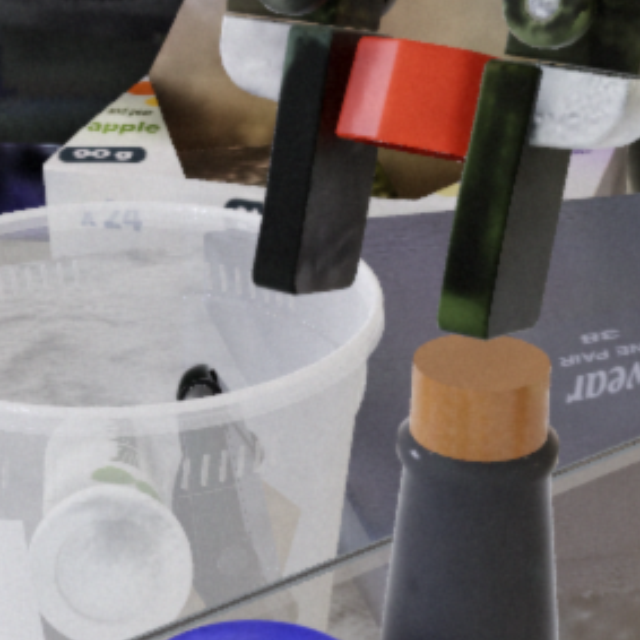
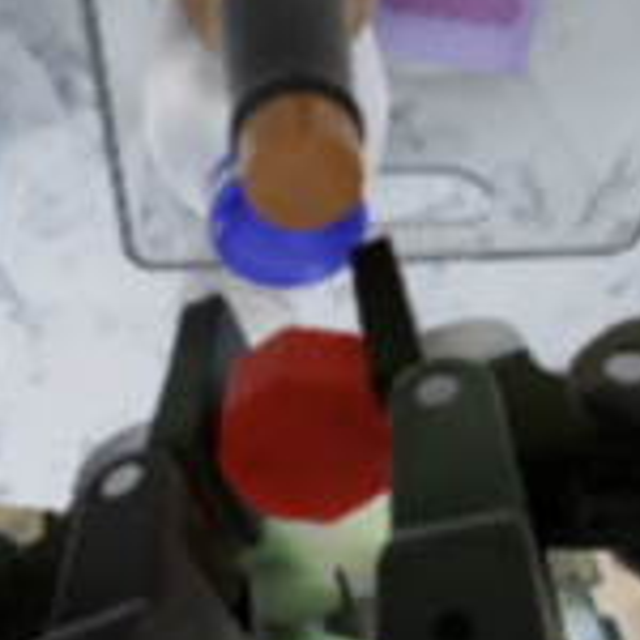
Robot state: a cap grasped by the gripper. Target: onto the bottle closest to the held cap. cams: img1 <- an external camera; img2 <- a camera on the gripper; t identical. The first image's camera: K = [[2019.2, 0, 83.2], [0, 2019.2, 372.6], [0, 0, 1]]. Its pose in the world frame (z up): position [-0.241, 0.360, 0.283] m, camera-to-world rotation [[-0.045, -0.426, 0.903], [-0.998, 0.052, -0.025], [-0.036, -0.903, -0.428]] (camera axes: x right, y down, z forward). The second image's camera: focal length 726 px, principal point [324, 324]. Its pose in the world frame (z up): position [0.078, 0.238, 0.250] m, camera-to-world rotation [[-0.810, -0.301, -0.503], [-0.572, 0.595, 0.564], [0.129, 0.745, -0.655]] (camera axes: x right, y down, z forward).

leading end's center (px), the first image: [421, 152]
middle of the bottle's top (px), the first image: [481, 360]
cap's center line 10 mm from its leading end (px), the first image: [436, 81]
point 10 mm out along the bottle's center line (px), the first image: [485, 299]
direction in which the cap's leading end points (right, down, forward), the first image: [-0.19, 0.98, 0.10]
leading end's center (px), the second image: [311, 399]
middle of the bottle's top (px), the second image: [304, 184]
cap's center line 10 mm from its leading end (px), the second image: [310, 439]
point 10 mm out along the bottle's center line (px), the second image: [311, 224]
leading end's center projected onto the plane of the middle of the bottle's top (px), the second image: [288, 238]
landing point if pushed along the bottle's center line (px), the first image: [412, 376]

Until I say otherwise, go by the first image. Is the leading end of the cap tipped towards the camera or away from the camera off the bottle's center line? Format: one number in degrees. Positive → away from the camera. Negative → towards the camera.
-22

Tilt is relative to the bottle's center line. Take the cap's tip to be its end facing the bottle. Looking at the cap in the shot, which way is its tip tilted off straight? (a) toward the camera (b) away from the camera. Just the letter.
a

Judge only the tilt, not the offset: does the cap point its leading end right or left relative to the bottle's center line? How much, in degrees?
left, 9 degrees

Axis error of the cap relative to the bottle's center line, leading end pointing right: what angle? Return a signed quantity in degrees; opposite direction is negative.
-9

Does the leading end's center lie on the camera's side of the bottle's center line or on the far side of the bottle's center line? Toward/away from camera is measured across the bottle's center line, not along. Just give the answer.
camera's side

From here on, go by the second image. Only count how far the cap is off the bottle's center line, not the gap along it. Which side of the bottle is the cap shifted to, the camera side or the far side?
The far side, 11.1 mm.
